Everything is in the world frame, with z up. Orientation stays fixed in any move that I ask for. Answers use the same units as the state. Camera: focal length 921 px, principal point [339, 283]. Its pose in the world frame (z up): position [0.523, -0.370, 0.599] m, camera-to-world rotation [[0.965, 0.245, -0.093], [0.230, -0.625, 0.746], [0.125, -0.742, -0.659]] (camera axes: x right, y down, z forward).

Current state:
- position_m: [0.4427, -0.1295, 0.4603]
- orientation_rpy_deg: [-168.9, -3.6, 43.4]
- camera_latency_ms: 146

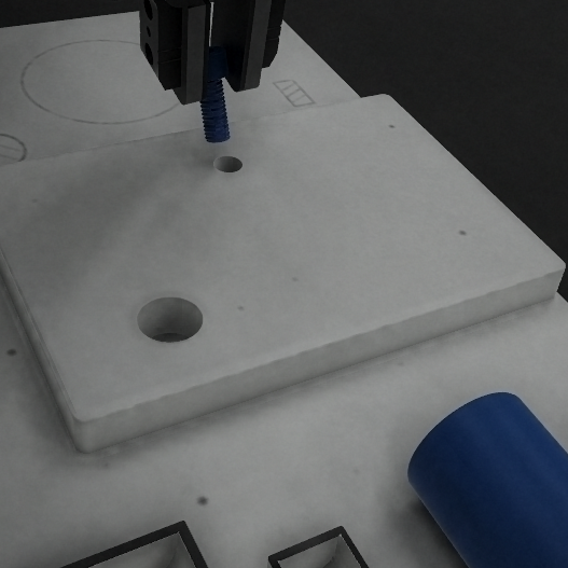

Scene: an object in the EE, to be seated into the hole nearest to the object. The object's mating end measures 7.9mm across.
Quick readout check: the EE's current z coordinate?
0.4603 m
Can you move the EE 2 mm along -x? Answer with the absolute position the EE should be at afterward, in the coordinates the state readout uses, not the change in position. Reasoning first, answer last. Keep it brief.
Now at [0.4427, -0.1295, 0.4603]
Move by [-0.0020, 0.0000, 0.0000]
x: 0.4427 - 0.0020 = 0.4407
y: -0.1295 + 0.0000 = -0.1295
z: 0.4603 + 0.0000 = 0.4603
Answer: [0.4407, -0.1295, 0.4603]
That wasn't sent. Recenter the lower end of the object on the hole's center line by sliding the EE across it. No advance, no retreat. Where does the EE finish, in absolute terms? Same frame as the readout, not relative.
[0.4467, -0.1304, 0.4603]
